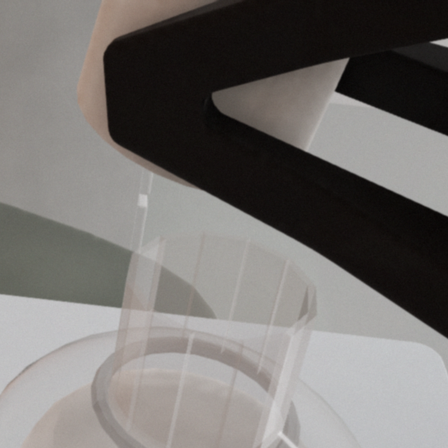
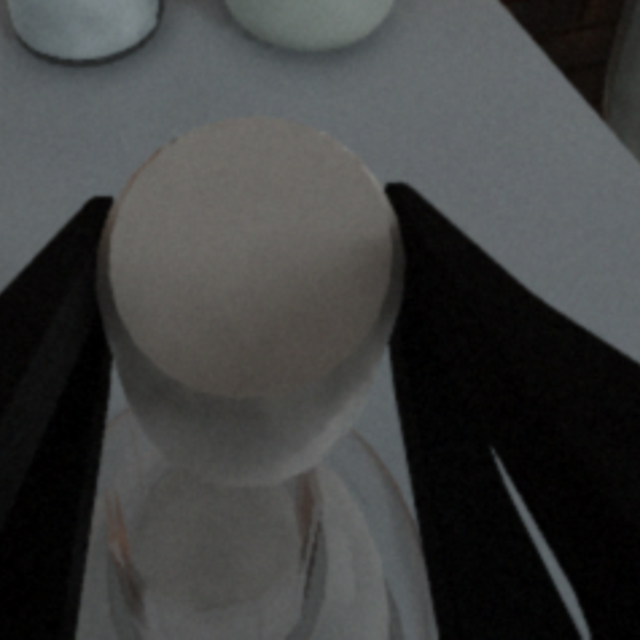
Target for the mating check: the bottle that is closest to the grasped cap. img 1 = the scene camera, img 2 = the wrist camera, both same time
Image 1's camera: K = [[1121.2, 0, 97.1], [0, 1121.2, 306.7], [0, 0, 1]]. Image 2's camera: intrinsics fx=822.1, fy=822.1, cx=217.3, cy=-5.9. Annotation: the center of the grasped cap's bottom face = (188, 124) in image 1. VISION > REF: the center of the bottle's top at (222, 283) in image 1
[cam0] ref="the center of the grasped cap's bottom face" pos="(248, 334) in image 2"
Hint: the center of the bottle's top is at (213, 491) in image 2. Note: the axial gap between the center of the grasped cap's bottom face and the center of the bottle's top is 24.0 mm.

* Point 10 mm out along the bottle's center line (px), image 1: (233, 233)
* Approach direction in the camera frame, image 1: [-0.12, 0.80, 0.59]
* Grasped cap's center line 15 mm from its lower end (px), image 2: (248, 292)
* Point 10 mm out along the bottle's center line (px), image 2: (211, 463)
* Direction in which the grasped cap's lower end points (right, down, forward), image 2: [0.02, 0.66, 0.75]
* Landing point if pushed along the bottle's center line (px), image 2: (247, 412)
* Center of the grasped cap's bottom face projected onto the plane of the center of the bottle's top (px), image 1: (165, 249)

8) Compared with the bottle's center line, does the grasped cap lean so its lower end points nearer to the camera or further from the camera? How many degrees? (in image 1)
Further, 1.5 degrees

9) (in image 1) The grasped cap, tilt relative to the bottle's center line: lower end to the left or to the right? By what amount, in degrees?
Left, 9.8 degrees

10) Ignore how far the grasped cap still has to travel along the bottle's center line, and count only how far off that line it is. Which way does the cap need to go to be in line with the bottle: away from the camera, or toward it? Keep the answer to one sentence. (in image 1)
It needs to go toward the camera.

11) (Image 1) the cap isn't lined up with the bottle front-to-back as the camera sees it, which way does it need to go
forward, toward the camera
